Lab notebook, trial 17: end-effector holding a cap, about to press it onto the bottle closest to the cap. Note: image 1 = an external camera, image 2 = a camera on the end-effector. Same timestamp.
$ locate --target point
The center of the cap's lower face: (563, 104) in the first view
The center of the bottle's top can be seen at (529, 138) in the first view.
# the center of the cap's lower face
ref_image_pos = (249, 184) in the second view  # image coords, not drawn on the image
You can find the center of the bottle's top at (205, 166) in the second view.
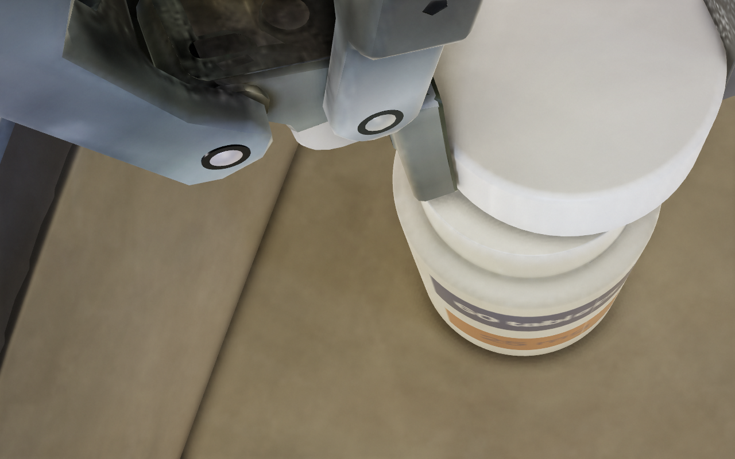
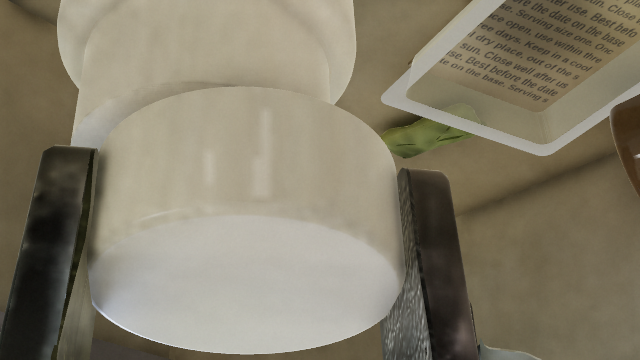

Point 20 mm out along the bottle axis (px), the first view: (531, 93)
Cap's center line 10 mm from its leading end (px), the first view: (565, 78)
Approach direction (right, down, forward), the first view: [0.13, 0.25, 0.96]
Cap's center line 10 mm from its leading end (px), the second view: (247, 241)
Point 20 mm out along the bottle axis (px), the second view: (199, 283)
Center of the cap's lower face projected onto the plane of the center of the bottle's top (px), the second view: (249, 161)
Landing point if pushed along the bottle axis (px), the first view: (562, 113)

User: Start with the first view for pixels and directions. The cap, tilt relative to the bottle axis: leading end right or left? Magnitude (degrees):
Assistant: 1° right

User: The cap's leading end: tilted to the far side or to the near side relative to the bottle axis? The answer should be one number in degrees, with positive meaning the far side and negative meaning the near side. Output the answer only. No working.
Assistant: -1

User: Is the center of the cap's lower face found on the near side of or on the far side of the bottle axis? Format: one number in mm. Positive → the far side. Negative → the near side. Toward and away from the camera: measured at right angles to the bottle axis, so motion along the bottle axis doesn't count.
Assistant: +5.0

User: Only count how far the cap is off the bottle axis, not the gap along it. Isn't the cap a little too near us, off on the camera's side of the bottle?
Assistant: No

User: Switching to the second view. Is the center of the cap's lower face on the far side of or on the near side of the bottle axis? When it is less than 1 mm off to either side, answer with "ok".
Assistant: Near side
